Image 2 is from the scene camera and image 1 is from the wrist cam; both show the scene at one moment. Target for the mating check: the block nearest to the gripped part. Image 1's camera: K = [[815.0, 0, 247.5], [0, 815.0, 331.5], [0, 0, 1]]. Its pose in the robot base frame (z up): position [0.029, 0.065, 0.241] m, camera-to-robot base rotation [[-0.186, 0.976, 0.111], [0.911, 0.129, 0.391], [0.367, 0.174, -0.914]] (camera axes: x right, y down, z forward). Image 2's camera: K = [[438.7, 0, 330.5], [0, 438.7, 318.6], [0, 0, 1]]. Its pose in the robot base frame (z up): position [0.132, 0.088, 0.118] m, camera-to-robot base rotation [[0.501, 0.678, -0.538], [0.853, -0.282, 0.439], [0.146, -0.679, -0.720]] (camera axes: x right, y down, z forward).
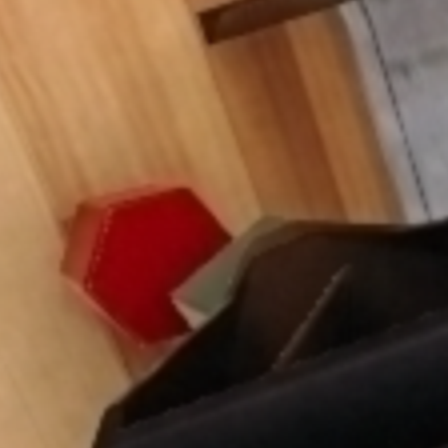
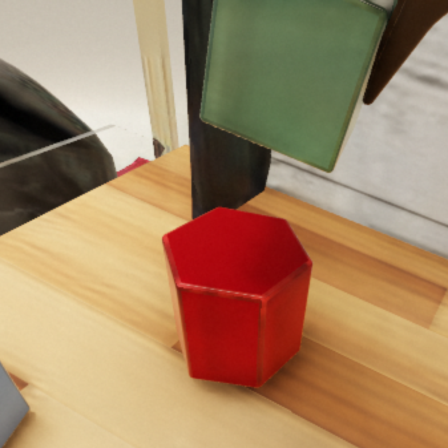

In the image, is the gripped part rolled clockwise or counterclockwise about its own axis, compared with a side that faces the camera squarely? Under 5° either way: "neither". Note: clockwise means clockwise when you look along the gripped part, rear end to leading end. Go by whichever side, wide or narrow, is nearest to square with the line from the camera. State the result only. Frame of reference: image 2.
Clockwise

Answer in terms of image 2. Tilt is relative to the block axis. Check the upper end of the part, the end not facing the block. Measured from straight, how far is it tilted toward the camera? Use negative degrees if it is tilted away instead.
-2°

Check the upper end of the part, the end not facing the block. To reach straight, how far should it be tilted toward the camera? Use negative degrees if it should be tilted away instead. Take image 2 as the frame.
2°

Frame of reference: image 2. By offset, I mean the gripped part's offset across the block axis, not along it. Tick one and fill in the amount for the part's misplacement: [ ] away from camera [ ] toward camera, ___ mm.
Away from camera, 2 mm

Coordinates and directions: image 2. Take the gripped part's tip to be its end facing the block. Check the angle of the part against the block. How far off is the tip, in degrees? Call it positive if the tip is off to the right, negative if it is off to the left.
-10°

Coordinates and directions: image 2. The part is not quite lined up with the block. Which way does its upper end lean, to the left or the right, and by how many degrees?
To the right, 10°

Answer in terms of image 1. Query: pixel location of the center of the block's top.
[165, 267]

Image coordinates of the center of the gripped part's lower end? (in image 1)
[249, 302]

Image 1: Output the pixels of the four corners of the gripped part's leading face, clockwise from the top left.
[167, 294], [265, 210], [322, 309], [234, 390]

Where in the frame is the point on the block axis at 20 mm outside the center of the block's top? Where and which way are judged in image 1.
[189, 276]

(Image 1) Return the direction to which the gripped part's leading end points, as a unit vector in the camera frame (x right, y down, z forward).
[-0.51, -0.24, 0.83]

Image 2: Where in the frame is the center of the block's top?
[237, 247]

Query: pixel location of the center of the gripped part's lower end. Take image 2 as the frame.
[284, 127]

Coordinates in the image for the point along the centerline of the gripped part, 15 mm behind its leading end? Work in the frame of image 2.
[301, 57]

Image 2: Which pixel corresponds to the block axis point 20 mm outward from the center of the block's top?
[237, 182]

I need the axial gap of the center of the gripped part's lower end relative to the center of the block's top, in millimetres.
34

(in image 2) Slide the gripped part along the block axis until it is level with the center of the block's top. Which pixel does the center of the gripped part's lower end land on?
[275, 245]

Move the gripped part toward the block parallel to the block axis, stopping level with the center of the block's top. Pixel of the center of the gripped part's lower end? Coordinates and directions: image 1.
[201, 284]
